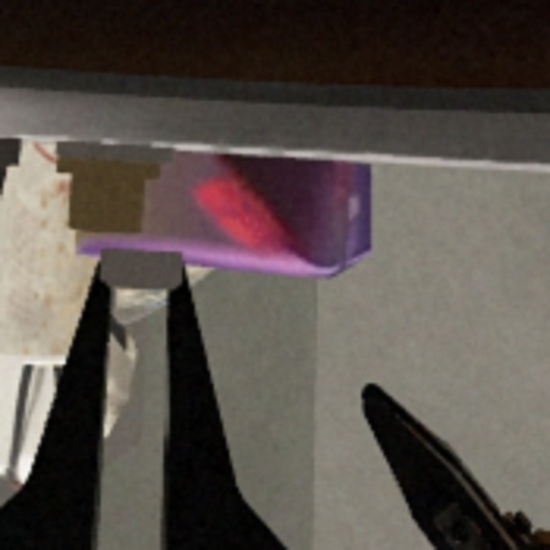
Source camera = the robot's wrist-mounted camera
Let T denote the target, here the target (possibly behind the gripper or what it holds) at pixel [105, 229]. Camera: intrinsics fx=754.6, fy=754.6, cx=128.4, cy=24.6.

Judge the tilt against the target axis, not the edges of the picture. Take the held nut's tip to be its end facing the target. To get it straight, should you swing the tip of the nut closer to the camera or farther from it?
closer
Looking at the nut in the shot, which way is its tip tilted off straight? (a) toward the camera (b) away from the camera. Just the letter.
b
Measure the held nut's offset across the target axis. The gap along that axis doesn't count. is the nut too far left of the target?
no
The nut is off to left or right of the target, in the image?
Right
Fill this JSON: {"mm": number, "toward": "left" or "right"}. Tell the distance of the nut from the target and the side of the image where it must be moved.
{"mm": 5.2, "toward": "left"}
